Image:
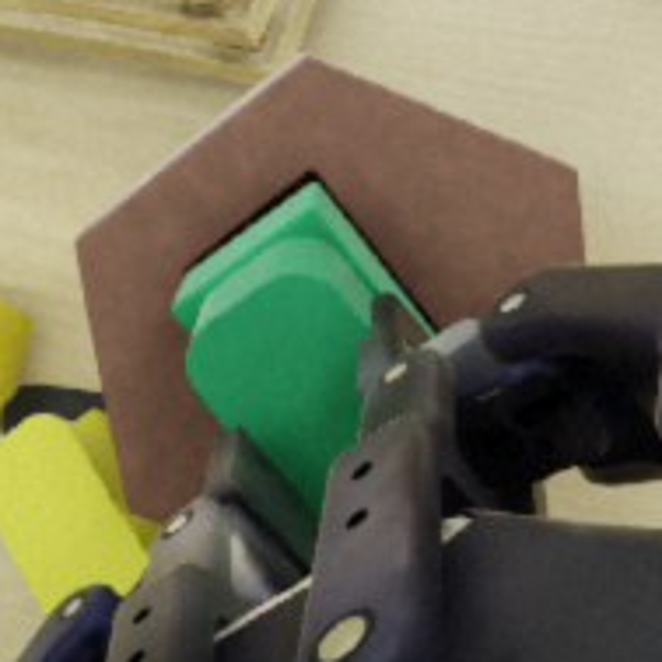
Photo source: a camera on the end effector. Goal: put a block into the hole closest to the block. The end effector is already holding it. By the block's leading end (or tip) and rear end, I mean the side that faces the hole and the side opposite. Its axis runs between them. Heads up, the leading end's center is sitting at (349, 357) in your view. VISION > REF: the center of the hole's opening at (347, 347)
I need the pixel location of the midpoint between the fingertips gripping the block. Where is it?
(344, 392)
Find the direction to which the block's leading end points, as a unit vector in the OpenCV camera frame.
[-0.04, -0.26, 0.97]
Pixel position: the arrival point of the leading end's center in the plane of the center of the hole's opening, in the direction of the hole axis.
(346, 344)
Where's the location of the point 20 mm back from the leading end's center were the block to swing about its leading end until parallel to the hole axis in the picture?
(358, 390)
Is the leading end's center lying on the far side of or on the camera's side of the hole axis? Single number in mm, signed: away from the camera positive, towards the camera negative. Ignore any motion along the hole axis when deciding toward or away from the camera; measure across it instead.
-0.7
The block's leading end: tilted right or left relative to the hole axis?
Right
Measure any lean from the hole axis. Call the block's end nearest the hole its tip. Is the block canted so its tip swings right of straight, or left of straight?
Right
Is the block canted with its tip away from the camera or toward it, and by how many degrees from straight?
Tip toward the camera, 4°
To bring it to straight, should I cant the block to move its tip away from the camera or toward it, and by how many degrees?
Tip away from the camera, 4°
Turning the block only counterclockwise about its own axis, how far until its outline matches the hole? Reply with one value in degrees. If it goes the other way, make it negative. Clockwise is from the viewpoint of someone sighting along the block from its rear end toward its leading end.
1
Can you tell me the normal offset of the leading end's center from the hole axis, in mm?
0.7
